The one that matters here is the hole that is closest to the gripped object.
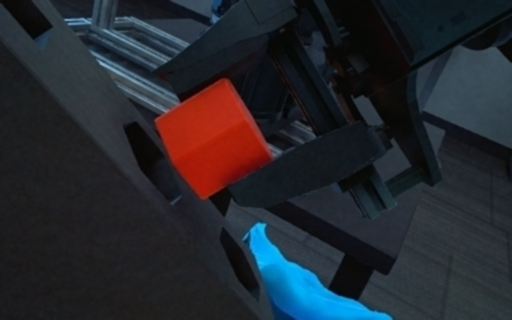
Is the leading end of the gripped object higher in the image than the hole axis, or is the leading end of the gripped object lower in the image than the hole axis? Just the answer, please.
lower
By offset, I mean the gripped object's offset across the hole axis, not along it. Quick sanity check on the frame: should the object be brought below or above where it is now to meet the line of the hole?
Above
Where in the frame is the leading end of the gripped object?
(182, 156)
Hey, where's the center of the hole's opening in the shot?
(153, 161)
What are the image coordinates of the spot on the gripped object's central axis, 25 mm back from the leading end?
(245, 119)
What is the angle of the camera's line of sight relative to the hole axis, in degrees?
75°
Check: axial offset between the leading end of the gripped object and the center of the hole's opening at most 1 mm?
no
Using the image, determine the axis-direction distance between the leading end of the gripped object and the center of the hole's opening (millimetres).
10 mm
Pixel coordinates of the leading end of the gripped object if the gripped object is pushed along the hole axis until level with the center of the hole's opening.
(157, 171)
